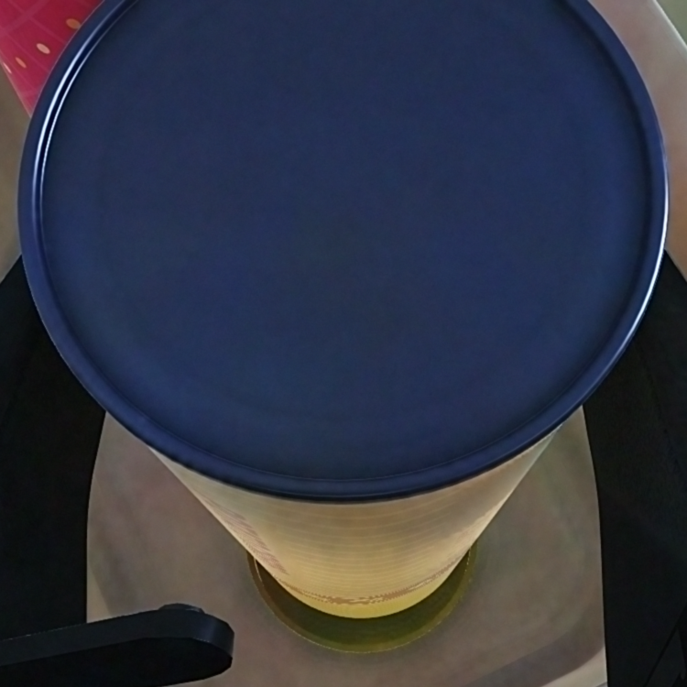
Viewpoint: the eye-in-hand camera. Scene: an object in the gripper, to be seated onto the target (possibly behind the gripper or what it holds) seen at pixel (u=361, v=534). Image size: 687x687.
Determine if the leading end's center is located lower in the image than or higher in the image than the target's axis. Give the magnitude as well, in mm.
7 mm higher
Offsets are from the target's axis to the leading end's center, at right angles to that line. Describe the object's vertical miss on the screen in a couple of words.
Too far up
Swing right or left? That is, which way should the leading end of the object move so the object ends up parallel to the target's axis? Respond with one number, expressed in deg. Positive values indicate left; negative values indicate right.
-1
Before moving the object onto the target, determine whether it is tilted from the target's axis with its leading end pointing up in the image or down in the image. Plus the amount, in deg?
5° up
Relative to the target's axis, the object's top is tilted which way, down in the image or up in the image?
down
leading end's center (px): (360, 505)
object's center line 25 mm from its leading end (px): (359, 490)
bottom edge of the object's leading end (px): (361, 618)
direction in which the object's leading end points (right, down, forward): [0.02, 0.23, 0.97]
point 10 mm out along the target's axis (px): (360, 526)
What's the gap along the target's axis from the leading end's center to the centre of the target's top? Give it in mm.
Can't tell exactly when looking along the axis: probably 0 to 21 mm. A look from the side would help.
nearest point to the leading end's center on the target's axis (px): (360, 528)
